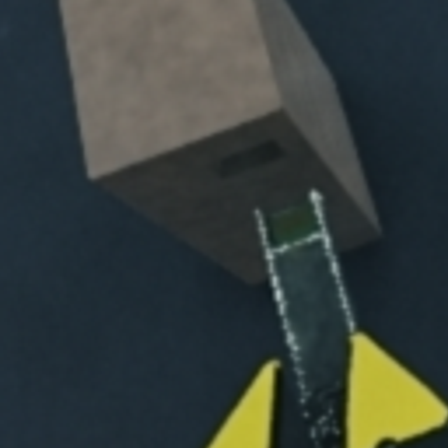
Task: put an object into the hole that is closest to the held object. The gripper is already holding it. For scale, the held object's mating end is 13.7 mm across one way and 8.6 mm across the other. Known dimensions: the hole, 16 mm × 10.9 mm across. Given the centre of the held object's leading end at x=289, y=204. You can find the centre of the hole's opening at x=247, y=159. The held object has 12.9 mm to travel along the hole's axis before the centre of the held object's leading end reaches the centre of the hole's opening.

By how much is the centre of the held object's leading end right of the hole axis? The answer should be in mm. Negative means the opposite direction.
6

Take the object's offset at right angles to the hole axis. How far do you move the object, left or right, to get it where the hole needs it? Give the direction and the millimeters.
6 mm left

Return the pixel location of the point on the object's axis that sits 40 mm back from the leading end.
x=340, y=390

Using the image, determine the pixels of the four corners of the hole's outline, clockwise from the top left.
x=205, y=164, x=274, y=138, x=288, y=155, x=222, y=179

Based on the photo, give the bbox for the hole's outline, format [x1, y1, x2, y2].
[205, 138, 288, 179]

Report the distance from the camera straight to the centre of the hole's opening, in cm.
22.0 cm

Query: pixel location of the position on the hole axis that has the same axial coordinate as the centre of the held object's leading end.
x=261, y=213

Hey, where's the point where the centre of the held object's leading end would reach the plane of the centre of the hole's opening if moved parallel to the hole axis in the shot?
x=275, y=151
